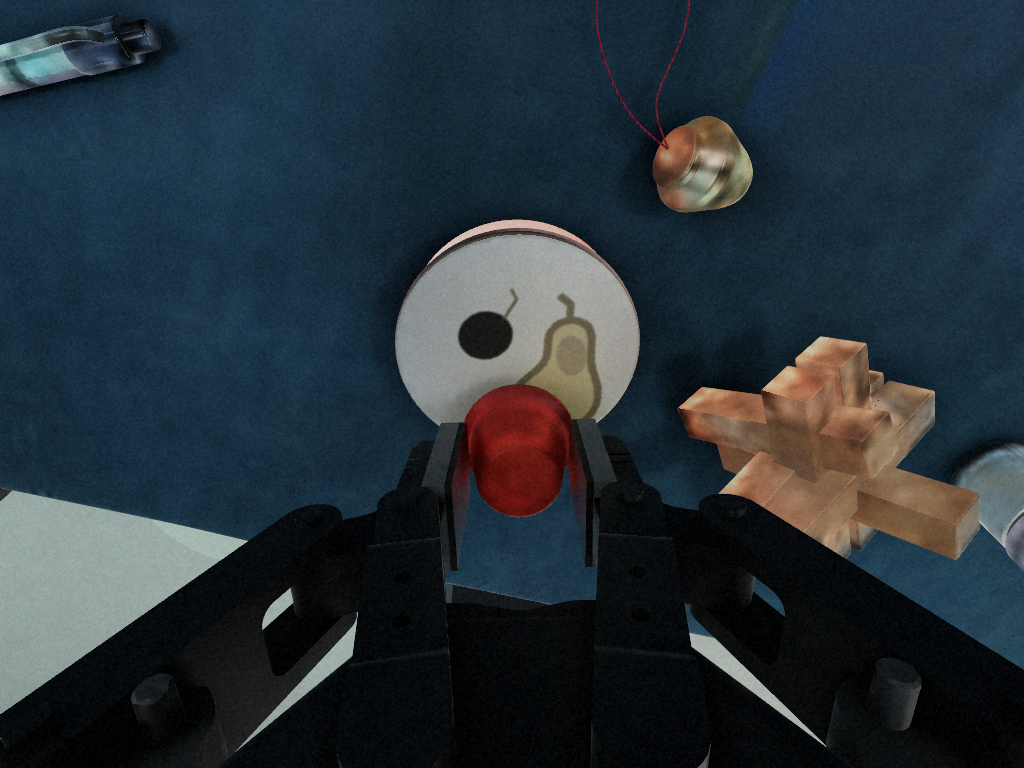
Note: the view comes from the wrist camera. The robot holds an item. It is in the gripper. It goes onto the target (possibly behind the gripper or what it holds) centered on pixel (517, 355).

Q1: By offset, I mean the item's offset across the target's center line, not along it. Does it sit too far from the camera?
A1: Yes.
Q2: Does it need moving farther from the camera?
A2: No.
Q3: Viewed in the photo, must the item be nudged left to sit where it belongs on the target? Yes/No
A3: No
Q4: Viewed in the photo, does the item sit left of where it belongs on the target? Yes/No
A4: Yes
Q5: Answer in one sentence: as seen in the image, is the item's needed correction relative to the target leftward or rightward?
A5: Its needed correction is rightward.
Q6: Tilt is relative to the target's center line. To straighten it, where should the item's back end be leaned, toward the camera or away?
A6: It should be leaned away from the camera.
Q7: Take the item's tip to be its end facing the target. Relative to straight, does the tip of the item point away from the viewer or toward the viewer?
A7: away
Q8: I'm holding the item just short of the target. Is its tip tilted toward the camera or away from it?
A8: Away from the camera.
